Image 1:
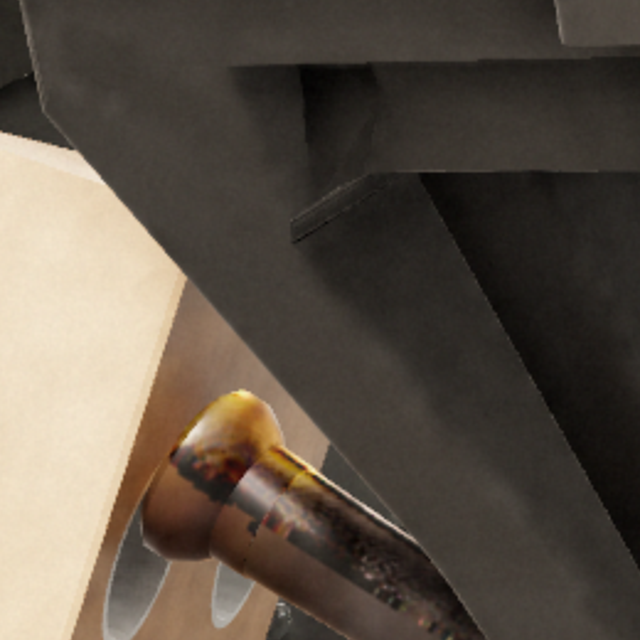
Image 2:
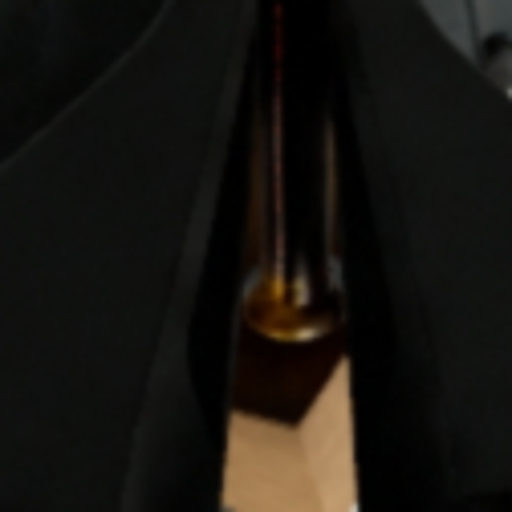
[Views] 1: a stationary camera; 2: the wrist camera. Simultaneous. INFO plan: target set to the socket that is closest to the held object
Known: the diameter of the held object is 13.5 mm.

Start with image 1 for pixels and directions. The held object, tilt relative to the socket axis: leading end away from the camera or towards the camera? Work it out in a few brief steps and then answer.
If it were straight, the held object would be seen about 75° from end-on
It's seen about 73° from end-on
Its back end leans 75 - 73 = 2° towards the camera, so its leading end points away from the camera
Answer: away
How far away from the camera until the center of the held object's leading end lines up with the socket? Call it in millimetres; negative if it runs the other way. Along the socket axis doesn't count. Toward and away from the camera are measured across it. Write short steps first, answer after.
Image 1: leading end at (182, 460), socket at (148, 549)
Image 2: leading end at (295, 318), socket at (295, 285)
Let g be the gap along the axis, d the offset away from image 1's camera, and s the offset downward in image 1
s ≈ -7.1 mm
In image 1 it looks 0.2 mm out along the axis: 0.97 g + 0.25 d = 0.2
In image 2 it looks -1.1 mm across the axis (right is positive): -0.73 d + 0.68 s = -1.1
Solving: g = 1.5 mm, d = -5.1 mm
Answer: 5.1
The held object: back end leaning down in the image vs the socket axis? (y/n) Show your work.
Leading end at (182, 460)
20 mm back along its center line: (406, 605)
If it were straight, that would be at (436, 550)
The difference has a component of 62.4 px down in the image
At about 13.86 px/mm, that's 62.4 / 13.86 = 4.5 mm
Its back end leans asin(4.5 / 20) = 13° that way, so its leading end points up in the image
Answer: yes
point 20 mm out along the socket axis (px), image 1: (396, 638)
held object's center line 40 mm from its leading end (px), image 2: (294, 65)
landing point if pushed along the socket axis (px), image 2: (297, 325)
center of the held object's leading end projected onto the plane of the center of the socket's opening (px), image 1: (163, 453)
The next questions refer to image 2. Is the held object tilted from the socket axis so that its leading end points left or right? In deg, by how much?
left, 11 degrees
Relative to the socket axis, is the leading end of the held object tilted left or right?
left
